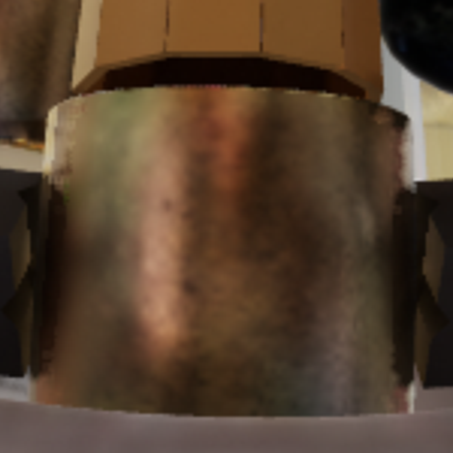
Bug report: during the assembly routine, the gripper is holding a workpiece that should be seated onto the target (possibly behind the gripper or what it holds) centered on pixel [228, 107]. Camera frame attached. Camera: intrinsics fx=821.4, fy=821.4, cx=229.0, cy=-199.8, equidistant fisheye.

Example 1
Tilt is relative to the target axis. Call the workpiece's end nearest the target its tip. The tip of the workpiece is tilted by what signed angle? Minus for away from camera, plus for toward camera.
+5°
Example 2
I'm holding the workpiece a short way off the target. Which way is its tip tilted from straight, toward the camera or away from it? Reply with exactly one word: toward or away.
toward
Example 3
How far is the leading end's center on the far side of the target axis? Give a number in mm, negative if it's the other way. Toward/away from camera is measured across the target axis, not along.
+2
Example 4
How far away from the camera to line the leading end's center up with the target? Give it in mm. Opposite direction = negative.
-2
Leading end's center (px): (230, 130)
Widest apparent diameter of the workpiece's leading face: 364 px
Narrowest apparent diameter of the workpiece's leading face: 74 px
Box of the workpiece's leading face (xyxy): [48, 84, 412, 159]
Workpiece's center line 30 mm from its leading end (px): (222, 397)
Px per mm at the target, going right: 9.1
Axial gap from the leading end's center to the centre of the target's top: 2 mm
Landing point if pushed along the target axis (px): (231, 112)
